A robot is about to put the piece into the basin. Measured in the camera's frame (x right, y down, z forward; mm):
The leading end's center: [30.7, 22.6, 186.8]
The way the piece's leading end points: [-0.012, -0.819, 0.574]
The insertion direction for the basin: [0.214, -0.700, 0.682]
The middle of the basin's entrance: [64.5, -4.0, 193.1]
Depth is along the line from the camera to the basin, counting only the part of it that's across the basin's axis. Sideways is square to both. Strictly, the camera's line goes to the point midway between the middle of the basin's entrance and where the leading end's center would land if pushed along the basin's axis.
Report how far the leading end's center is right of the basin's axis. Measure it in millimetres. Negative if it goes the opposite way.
-30
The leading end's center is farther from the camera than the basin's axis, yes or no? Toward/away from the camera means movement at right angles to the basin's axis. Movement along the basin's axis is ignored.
yes
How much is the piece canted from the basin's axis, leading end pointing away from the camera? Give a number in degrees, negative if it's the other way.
-11
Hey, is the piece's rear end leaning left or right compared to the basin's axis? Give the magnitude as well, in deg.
right, 11°
